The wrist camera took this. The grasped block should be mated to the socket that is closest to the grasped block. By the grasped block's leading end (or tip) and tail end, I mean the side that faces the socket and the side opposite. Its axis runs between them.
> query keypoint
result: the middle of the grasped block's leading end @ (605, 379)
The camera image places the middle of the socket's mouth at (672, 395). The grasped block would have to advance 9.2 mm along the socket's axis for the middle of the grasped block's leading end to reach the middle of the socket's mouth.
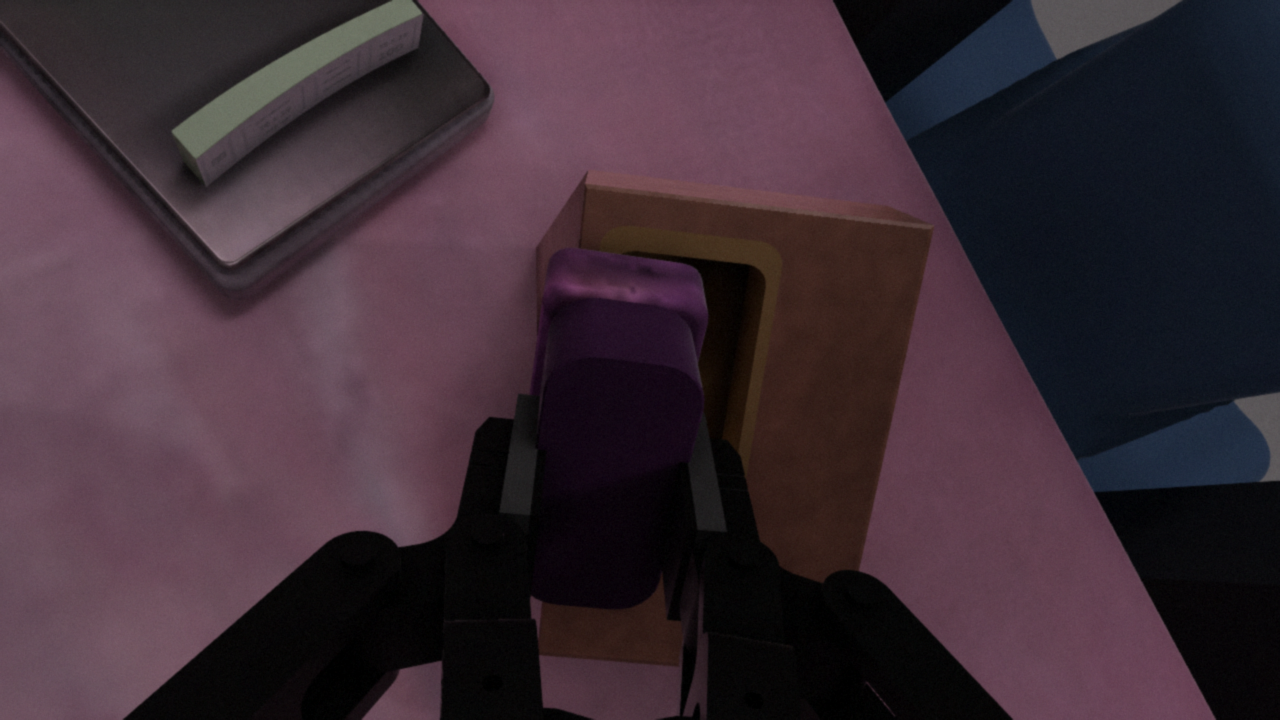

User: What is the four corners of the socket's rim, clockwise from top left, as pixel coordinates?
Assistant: (612, 248), (769, 266), (725, 527), (582, 513)
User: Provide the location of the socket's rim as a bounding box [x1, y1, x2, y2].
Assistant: [582, 248, 769, 527]
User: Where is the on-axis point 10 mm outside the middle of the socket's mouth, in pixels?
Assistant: (675, 409)
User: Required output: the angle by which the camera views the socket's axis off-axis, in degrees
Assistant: 20°
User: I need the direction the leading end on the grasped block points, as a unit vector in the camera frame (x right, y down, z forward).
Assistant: [-0.05, -0.52, 0.85]
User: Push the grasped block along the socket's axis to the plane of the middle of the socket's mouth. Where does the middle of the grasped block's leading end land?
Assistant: (605, 366)
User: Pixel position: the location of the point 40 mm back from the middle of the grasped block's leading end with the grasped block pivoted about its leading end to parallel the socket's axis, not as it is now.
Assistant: (605, 448)
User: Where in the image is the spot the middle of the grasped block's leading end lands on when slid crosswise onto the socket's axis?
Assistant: (674, 408)
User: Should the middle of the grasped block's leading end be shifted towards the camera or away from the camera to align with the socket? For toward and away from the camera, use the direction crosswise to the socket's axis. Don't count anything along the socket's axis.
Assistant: away
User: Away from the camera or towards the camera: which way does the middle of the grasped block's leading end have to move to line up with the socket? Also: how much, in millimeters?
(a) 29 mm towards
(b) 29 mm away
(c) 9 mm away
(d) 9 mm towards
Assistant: c
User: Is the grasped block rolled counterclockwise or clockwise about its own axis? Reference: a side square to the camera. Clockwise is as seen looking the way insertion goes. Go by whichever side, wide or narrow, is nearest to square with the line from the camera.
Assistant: clockwise
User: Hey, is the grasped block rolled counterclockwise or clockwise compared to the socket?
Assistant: clockwise
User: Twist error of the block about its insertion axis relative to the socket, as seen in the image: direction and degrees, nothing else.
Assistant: clockwise 2°
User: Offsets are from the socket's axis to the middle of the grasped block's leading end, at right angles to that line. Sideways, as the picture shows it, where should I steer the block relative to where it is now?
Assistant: Further right
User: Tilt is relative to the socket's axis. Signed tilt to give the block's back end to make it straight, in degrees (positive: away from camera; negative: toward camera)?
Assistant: -14°
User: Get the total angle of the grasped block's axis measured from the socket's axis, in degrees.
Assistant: 14°
